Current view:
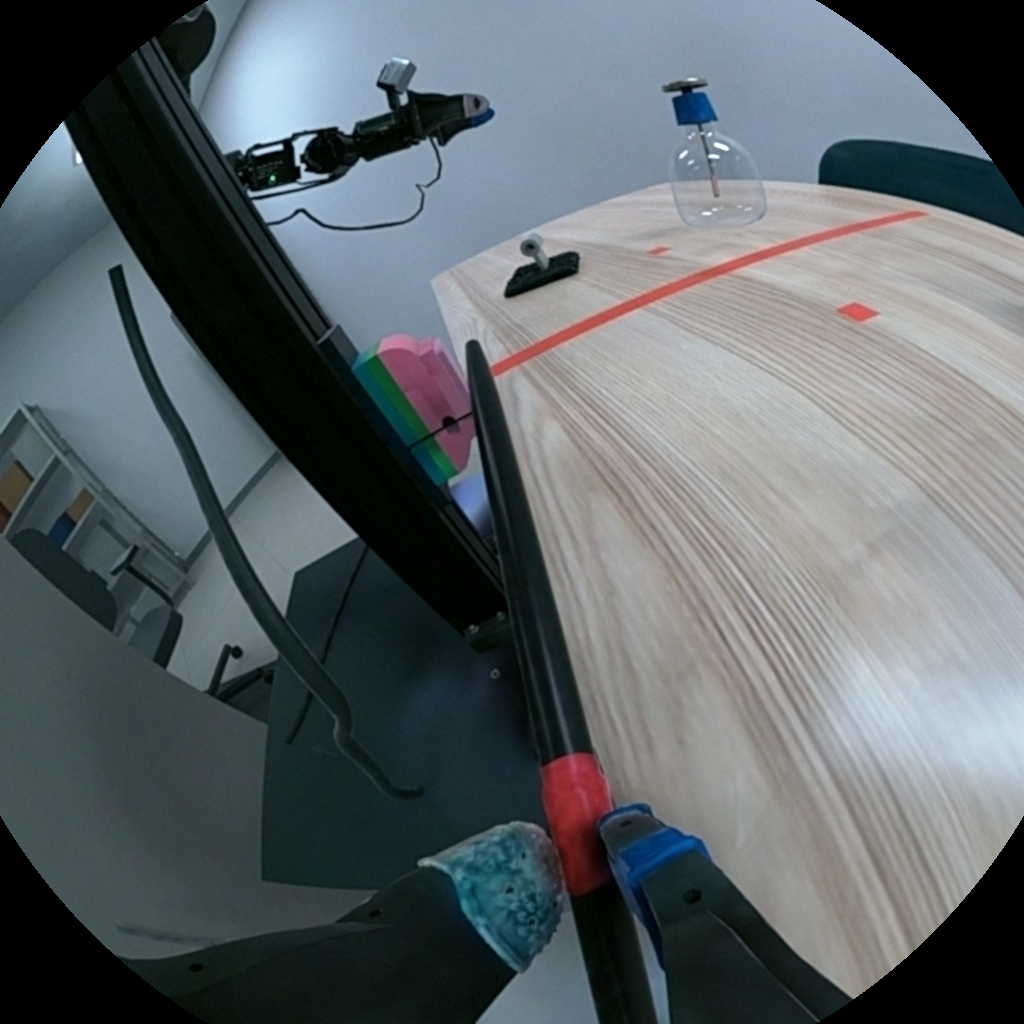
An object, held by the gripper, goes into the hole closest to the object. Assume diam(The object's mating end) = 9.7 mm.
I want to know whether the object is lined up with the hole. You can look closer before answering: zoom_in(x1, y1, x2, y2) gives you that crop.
zoom_in(350, 190, 570, 410)
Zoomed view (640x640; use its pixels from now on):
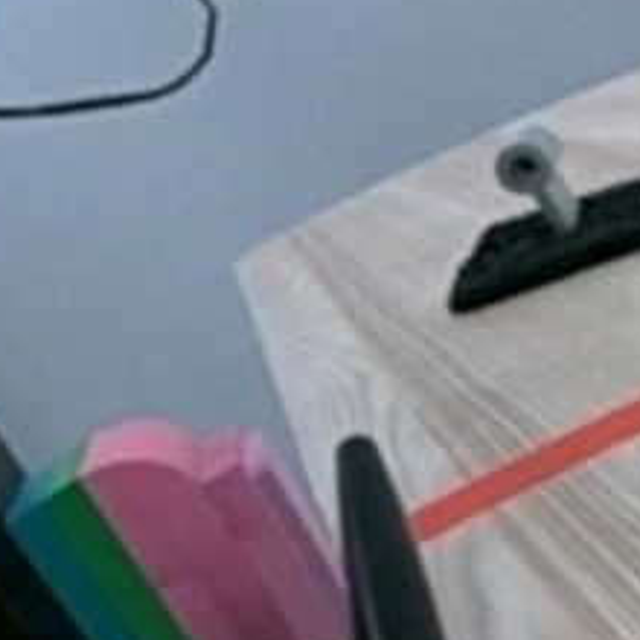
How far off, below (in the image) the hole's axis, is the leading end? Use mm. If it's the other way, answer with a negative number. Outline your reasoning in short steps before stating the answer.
Leading end at (355, 447), hole at (522, 169)
Gap along the axis ≈ 242.8 mm
Pushed straight in, it lands at (535, 153)
Its miss has a component of 17.2 px toward the top of the picture
Scale that way ≈ 2.73 px/mm
Offset = 17.2 / 2.73 = 6.3 mm
So: -6.3
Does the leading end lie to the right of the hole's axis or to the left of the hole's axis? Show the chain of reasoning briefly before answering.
Leading end at (355, 447), hole at (522, 169)
Gap along the axis ≈ 242.8 mm
Pushed straight in, it lands at (535, 153)
Its miss has a component of 12.9 px right
Scale that way ≈ 2.97 px/mm
Offset = 12.9 / 2.97 = 4.3 mm
So: Right
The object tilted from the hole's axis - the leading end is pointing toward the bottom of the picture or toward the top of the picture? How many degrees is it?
Up, 1 deg
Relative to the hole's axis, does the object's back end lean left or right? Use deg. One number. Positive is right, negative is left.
20
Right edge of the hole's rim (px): (538, 170)
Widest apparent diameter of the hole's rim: 32 px
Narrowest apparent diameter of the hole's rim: 29 px
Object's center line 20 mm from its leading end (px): (369, 506)
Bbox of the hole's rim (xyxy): [507, 155, 538, 183]
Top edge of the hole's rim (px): (522, 155)
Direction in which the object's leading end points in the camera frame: [-0.17, -0.76, 0.63]
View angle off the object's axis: 27 deg
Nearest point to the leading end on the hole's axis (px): (332, 479)
